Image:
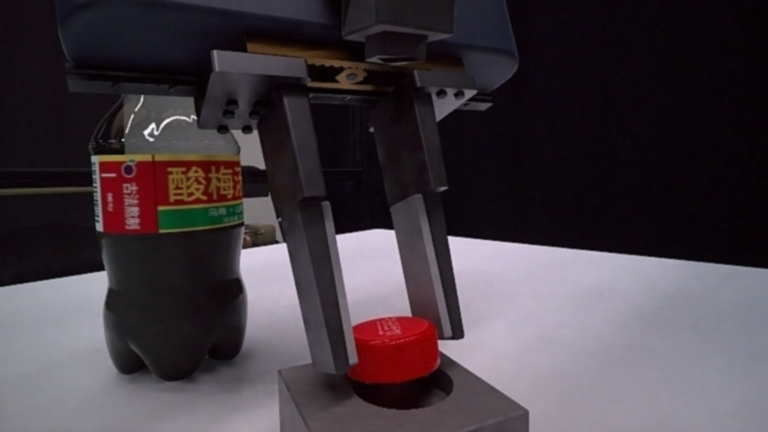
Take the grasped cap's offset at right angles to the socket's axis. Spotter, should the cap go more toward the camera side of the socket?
Yes
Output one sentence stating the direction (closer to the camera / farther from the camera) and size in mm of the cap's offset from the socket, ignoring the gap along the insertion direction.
The cap is 3.3 mm farther from the camera.
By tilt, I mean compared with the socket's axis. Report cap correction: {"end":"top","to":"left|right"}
{"end":"top","to":"right"}
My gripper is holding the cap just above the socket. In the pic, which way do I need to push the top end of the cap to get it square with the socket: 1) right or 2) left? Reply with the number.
1
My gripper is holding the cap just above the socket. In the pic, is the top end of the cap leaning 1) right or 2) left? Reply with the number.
2
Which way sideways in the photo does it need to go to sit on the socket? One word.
right
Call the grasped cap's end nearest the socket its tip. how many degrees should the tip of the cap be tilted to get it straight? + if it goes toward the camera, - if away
-5°
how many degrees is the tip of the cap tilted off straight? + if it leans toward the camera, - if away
+5°
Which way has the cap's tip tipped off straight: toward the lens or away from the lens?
Toward the lens, by 5°.
